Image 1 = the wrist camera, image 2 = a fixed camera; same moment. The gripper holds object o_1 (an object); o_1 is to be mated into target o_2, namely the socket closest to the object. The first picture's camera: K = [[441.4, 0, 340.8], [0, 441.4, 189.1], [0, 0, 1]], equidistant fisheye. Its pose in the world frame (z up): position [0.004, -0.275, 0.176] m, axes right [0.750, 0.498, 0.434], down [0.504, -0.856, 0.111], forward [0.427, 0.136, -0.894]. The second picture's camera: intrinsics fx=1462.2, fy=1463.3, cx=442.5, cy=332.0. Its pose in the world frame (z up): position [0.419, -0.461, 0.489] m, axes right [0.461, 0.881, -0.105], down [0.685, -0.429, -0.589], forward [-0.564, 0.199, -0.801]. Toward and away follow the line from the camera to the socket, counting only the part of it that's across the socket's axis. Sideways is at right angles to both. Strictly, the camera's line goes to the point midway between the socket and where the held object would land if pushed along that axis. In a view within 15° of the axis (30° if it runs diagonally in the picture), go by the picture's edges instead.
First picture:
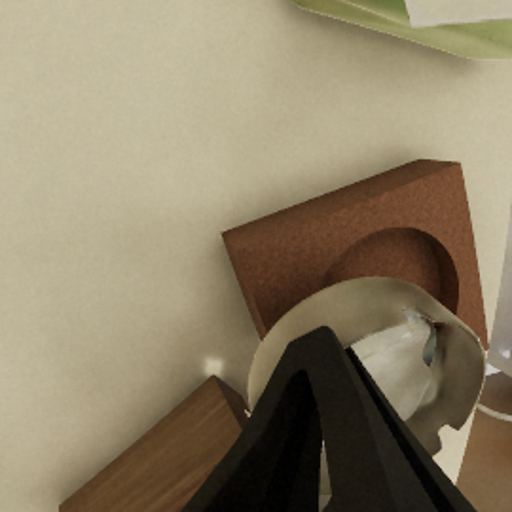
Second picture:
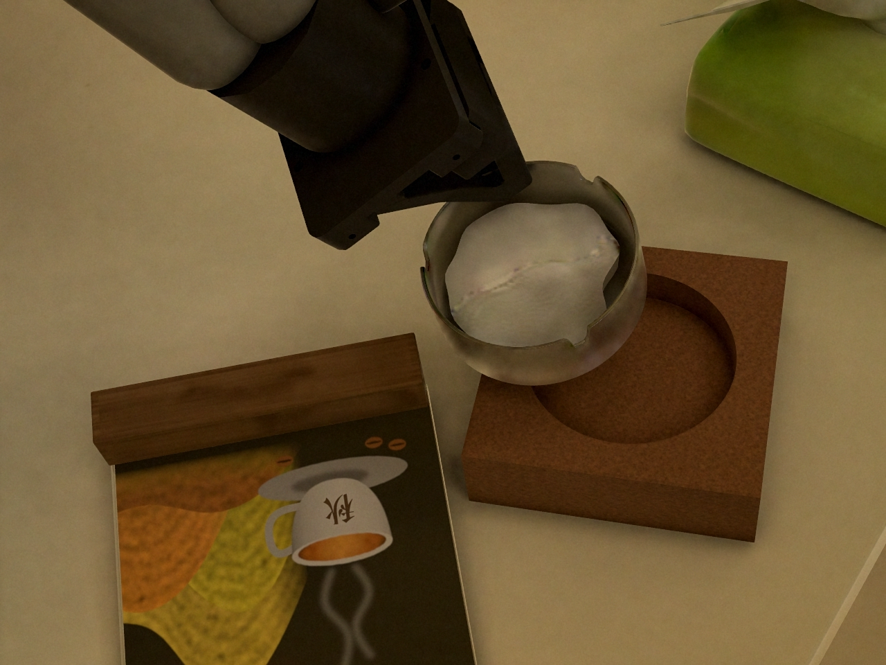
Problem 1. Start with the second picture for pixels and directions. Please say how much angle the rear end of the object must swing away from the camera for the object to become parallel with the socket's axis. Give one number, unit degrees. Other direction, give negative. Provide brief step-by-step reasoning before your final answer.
If it were straight, the object would be seen about 38° from end-on
It's seen about 32° from end-on
Its rear end leans 38 - 32 = 6° closer to the camera, so its leading end points farther from the camera
So: +6

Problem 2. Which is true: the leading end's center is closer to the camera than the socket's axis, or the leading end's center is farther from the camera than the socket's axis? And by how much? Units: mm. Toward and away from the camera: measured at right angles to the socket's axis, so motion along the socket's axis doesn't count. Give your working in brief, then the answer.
The second picture: leading end at [541, 292], socket at [629, 354]
The first picture: leading end at [351, 368], socket at [390, 313]
Let g be the gap along the axis, d the offset away from the second picture's camera, and s the offset to the right in the second picture
s ≈ -33.2 mm
In the second picture it looks 23.7 mm out along the axis: 0.58 g + 0.82 d + 0.04 s = 23.7
In the first picture it looks -0.5 mm out along the axis: 0.63 g - 0.71 d + 0.32 s = -0.5
Solving: g = 28.1 mm, d = 10.7 mm
So: farther, 10.7 mm

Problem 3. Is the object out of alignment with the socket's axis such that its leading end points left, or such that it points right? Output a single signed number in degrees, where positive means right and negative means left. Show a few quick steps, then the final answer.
Leading end at [541, 292]
30 mm back along its center line: [527, 252]
If it were straight, that would be at [537, 243]
The difference has a component of 9.5 px left
At about 2.73 px/mm, that's 9.5 / 2.73 = 3.5 mm
Its rear end leans asin(3.5 / 30) = 7° that way, so its leading end points right
So: +7
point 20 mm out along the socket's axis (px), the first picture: [415, 329]
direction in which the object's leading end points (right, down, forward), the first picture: [-0.39, -0.27, 0.88]
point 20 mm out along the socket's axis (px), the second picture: [629, 324]
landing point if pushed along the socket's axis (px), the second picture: [544, 335]
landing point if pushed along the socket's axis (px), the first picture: [322, 339]
